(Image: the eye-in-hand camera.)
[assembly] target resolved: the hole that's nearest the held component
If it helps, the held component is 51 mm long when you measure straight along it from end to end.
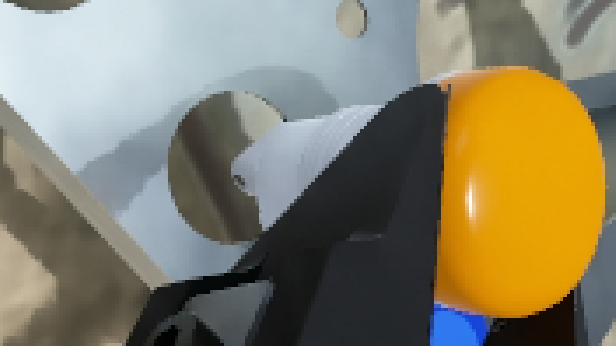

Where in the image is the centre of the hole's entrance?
(236, 167)
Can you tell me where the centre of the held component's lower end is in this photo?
(272, 182)
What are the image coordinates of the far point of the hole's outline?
(300, 170)
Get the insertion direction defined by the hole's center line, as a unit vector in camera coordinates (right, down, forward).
[-0.64, -0.02, 0.77]
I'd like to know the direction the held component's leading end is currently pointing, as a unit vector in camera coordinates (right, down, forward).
[-0.66, -0.01, 0.75]
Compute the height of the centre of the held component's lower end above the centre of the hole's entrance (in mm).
0.4 mm
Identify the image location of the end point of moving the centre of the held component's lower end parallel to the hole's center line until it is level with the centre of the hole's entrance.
(271, 182)
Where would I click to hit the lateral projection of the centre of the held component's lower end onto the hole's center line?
(238, 167)
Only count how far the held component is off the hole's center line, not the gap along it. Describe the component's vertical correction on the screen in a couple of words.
Move it up
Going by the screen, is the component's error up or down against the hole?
The error is down on the screen.
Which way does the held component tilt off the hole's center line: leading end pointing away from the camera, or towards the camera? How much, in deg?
Towards, 1 degree
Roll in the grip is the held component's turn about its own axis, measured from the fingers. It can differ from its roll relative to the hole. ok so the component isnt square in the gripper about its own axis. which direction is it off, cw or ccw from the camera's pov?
cw
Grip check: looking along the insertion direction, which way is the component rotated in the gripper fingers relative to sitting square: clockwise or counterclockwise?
Clockwise
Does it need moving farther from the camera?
No.
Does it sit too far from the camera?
Yes.
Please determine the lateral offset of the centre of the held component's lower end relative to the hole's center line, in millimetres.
6.1 mm
